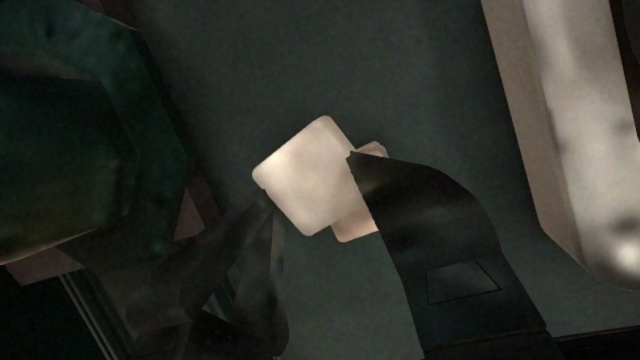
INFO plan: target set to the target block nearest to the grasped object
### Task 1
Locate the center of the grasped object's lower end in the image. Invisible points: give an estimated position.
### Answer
(320, 170)

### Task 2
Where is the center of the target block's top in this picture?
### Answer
(357, 200)

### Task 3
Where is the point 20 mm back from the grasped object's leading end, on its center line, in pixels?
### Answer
(313, 183)

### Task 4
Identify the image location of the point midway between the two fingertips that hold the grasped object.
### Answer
(313, 168)

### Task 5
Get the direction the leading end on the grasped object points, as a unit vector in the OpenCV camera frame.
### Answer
[0.16, -0.31, 0.94]

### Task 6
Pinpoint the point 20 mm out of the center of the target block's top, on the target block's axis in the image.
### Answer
(351, 214)

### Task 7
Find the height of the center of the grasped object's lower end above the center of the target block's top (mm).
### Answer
7 mm

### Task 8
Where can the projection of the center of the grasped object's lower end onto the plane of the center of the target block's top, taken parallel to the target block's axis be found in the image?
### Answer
(324, 167)

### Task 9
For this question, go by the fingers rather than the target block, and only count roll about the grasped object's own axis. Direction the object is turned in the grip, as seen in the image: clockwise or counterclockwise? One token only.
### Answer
counterclockwise

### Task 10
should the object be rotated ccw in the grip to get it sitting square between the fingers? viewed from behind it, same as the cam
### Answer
no

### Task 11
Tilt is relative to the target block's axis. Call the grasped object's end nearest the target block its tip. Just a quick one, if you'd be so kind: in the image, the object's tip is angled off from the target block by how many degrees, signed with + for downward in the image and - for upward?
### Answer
-3°

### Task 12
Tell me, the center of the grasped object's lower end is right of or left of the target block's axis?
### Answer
left

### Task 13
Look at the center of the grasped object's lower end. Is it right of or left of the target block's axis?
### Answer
left

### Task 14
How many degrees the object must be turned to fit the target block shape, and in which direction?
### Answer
10° clockwise

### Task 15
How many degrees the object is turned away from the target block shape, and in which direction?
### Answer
10° counterclockwise

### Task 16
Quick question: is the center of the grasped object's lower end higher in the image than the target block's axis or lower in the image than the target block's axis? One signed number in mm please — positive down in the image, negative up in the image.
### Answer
-16

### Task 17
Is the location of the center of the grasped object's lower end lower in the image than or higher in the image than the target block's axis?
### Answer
higher
